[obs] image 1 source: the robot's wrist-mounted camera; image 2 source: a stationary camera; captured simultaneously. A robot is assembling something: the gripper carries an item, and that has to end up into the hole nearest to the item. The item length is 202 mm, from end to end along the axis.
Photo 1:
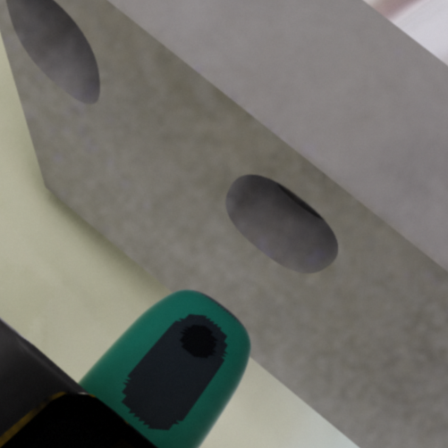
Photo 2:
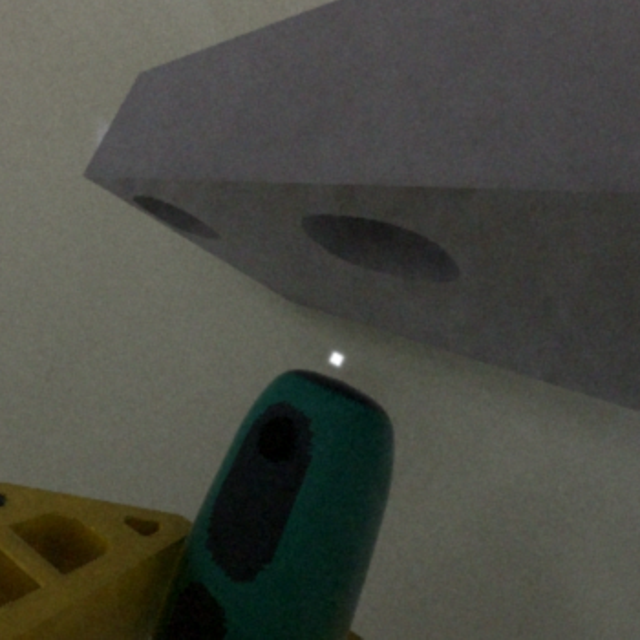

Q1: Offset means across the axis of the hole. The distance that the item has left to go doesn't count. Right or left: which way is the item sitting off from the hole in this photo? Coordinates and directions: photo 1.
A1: right
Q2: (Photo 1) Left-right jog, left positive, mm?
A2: 2 mm
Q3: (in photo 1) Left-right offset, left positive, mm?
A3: -2 mm
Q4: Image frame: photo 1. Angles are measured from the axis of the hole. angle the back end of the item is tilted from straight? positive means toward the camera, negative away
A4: +2°
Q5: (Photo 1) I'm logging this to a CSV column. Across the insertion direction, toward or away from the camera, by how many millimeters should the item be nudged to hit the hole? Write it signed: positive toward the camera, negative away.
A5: 2
